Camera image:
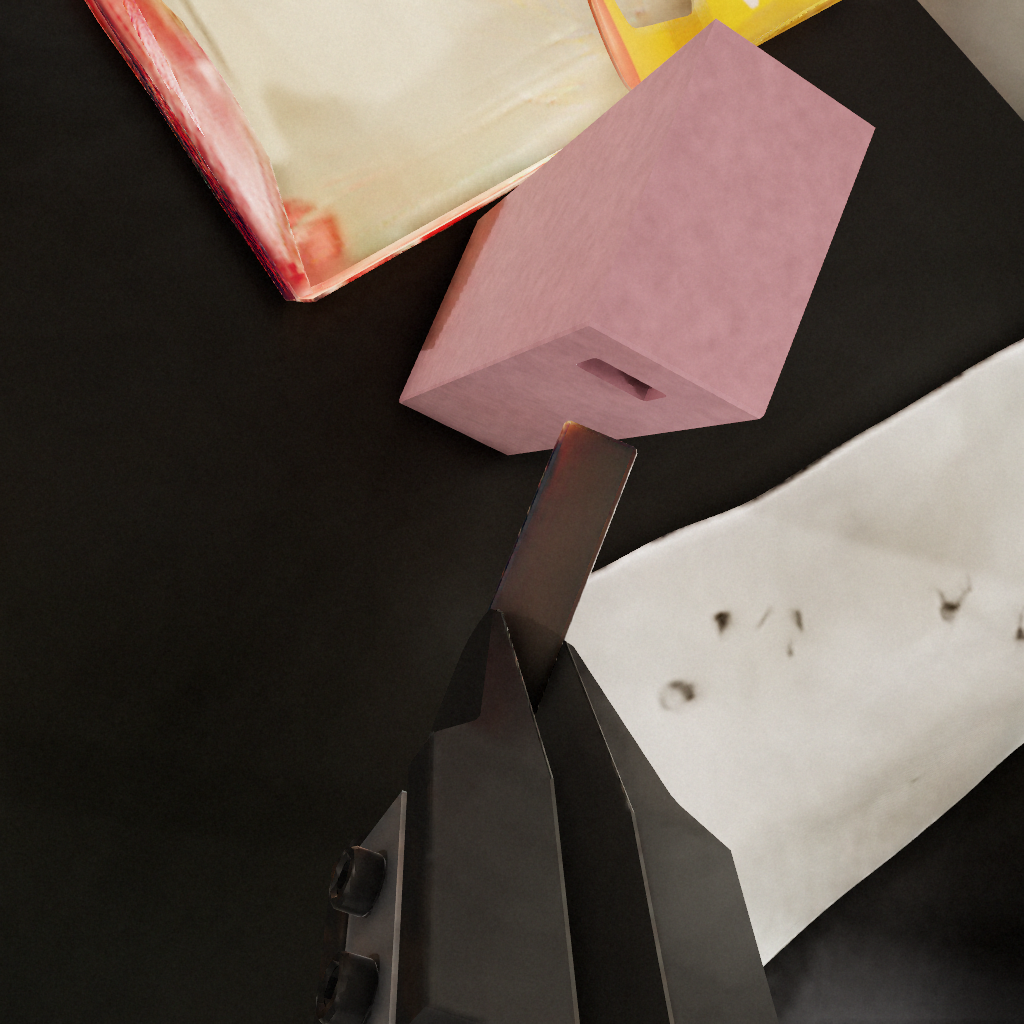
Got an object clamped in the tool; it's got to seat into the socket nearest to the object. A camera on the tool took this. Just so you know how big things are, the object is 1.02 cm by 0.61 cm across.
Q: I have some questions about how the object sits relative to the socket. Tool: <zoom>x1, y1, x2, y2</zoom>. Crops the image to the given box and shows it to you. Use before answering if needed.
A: <zoom>320, 280, 790, 750</zoom>
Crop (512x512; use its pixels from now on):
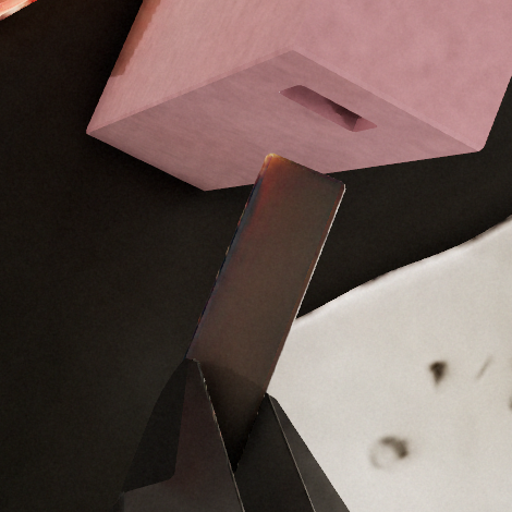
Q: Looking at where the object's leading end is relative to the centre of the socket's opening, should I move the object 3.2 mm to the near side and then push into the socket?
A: No. Swing the object's back end 7° to the far side, pivoting on its leading end. Twist it 19° clockwise, as seen from its back end. Then make that move, and slide it straight in.
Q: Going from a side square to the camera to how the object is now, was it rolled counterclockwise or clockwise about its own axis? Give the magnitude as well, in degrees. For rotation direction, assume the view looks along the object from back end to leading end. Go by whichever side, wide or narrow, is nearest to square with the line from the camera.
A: Clockwise, 3°
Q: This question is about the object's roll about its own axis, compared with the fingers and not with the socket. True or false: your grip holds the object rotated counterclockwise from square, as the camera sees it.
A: True
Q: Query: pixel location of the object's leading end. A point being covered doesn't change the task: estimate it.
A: x=304, y=173
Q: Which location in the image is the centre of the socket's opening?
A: x=327, y=109
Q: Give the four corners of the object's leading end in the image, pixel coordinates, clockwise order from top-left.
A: x=269, y=148, x=349, y=181, x=338, y=196, x=262, y=164
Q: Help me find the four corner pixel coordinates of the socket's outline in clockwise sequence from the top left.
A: x=276, y=92, x=300, y=84, x=380, y=126, x=353, y=132
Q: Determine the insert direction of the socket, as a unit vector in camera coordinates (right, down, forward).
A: [0.38, -0.91, 0.13]
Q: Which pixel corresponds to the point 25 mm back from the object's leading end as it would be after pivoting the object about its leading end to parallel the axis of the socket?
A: x=225, y=366
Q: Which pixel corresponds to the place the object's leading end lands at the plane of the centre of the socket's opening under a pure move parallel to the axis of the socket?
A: x=327, y=117
